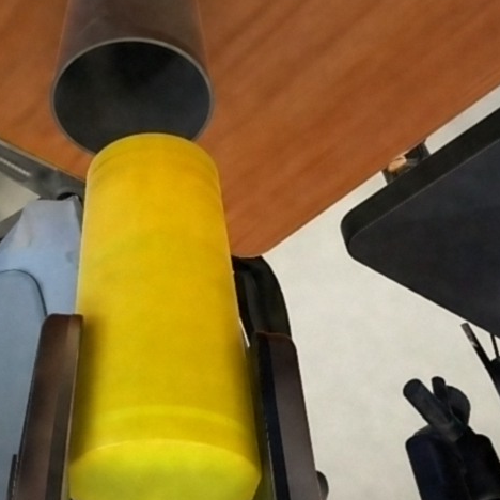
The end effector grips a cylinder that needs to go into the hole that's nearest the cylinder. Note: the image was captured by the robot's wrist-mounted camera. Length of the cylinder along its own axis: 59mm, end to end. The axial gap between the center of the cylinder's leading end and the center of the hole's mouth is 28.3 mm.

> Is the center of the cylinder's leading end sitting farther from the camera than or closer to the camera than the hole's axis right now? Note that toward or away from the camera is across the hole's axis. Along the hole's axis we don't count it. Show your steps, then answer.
Leading end at (152, 180), hole at (131, 105)
Gap along the axis ≈ 28.3 mm
Pushed straight in, it lands at (150, 99)
Its miss has a component of 5.6 px closer to the camera
Scale that way ≈ 2.88 px/mm
Offset = 5.6 / 2.88 = 1.9 mm
Answer: closer

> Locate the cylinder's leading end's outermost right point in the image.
(217, 180)

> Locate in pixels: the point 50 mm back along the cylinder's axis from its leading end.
(159, 418)

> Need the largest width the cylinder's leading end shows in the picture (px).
131 px

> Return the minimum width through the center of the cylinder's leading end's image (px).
91 px

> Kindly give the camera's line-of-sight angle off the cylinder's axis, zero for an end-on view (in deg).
47°

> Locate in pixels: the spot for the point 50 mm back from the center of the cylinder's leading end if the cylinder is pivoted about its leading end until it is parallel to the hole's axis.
(158, 419)
